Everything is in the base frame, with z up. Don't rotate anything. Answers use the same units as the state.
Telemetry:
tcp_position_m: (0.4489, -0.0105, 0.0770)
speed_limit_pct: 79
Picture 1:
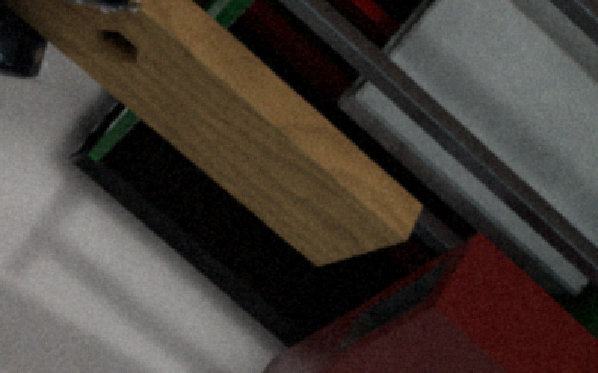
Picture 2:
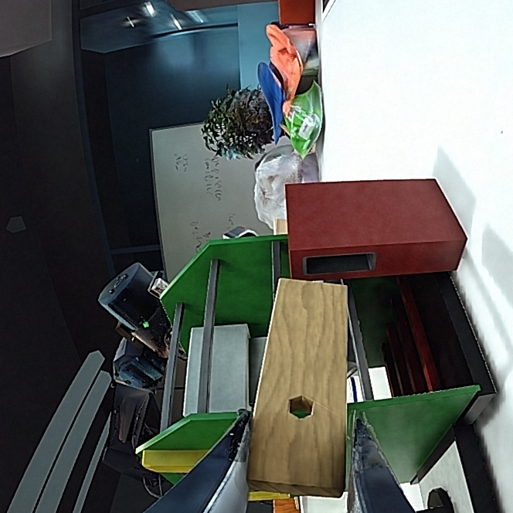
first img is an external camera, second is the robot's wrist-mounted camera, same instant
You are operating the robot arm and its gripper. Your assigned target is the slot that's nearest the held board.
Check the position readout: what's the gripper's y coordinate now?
-0.0105 m
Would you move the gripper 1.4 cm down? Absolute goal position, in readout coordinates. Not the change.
(0.4489, -0.0105, 0.0630)
